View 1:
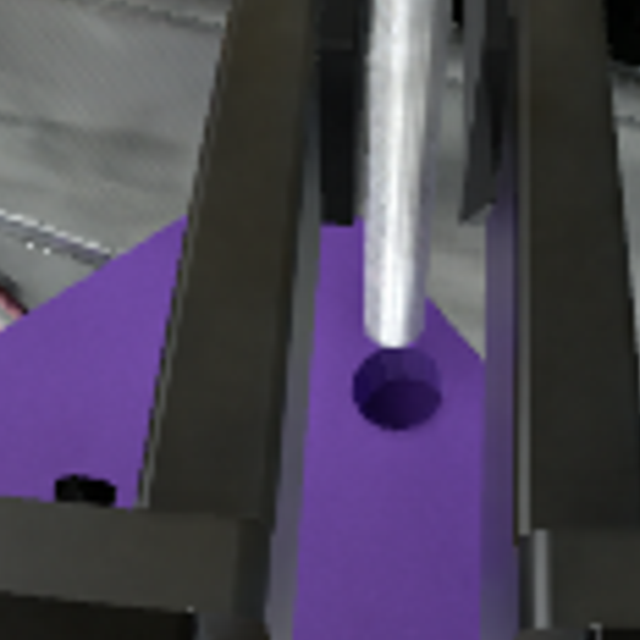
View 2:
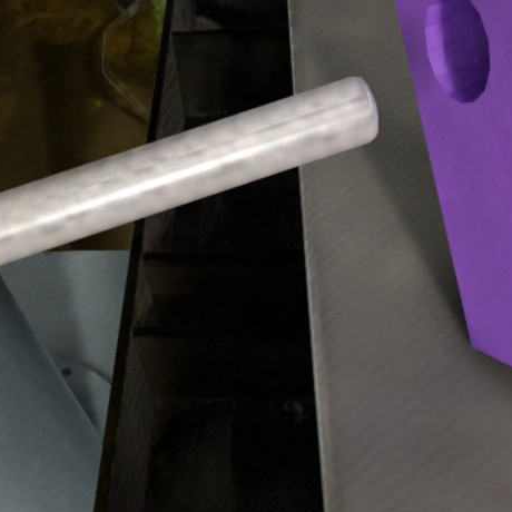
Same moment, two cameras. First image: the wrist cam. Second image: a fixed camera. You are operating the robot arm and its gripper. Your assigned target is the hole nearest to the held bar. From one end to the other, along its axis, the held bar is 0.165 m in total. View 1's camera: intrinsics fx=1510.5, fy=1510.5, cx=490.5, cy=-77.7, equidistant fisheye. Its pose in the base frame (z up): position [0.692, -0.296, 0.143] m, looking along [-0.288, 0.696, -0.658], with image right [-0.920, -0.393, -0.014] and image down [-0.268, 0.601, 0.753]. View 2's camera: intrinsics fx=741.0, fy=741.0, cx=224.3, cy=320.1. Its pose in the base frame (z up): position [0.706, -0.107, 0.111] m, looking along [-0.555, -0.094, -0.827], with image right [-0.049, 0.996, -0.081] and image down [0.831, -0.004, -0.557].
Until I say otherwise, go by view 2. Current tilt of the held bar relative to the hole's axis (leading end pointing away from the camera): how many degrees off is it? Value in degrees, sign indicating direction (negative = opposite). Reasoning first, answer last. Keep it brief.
If it were straight, the held bar would be seen about 66° from end-on
It's seen about 74° from end-on
Its back end leans 74 - 66 = 8° away from the camera, so its leading end points toward the camera
=> -8

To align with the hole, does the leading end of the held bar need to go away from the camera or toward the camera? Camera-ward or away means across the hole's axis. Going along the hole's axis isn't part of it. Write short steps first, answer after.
View 2: leading end at [369, 106], hole at [455, 47]
View 1: leading end at [393, 325], hole at [398, 387]
Let g be the gap along the axis, d the offset away from view 2's camera, and s the offset downward in view 2
s ≈ 3.5 mm
In view 2 it looks 12.4 mm out along the axis: 0.86 g + 0.52 d - 0.01 s = 12.4
In view 1 it looks 1.5 mm across the axis (right is positive): 0.87 d - 0.49 s = 1.5
Solving: g = 12.2 mm, d = 3.7 mm
=> Toward

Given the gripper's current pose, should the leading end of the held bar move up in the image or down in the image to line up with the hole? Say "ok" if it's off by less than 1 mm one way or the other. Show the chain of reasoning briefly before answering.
Leading end at [369, 106], hole at [455, 47]
Gap along the axis ≈ 12.3 mm
Pushed straight in, it lands at [448, 78]
Its miss has a component of 26.7 px down in the image
Scale that way ≈ 7.57 px/mm
Offset = 26.7 / 7.57 = 3.5 mm
=> Up
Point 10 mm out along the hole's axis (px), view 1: [392, 361]
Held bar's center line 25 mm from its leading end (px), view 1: [399, 236]
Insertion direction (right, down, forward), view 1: [0.04, 0.66, 0.75]
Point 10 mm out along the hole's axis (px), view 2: [389, 71]
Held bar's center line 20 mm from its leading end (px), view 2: [230, 151]
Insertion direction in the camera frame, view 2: [0.92, -0.36, 0.15]
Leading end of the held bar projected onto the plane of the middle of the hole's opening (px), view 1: [400, 358]

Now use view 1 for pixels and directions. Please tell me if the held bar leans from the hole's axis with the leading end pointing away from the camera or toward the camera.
Toward

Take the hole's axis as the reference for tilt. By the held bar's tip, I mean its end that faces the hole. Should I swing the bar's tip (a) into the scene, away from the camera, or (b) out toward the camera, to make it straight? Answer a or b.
a
